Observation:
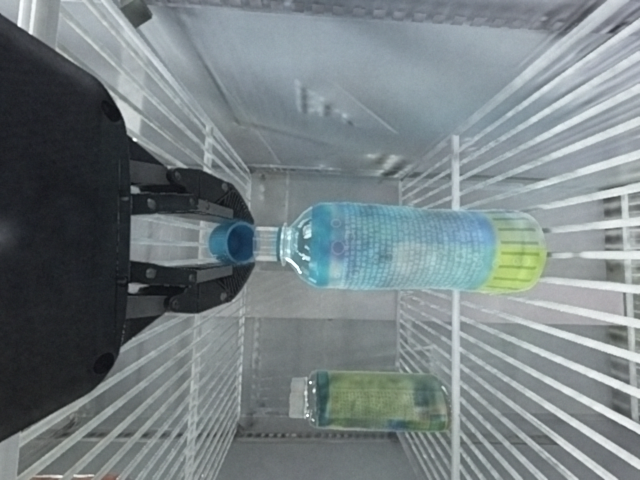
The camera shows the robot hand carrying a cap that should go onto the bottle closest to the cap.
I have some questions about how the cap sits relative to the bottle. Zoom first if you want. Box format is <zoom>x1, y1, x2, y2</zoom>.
<zoom>180, 200, 280, 300</zoom>
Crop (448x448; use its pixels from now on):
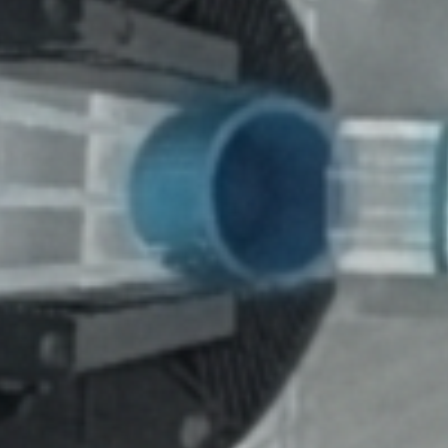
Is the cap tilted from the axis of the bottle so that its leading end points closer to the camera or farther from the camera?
closer
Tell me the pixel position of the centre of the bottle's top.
[345, 194]
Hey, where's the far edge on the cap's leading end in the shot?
[352, 194]
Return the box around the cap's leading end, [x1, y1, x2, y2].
[200, 97, 352, 287]
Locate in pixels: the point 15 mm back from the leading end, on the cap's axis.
[221, 192]
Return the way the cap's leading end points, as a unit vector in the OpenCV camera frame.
[0.87, 0.00, -0.50]
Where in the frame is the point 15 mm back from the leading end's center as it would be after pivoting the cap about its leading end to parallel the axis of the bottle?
[191, 189]
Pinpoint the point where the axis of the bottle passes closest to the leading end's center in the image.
[287, 192]
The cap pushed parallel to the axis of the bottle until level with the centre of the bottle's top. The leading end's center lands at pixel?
[341, 195]
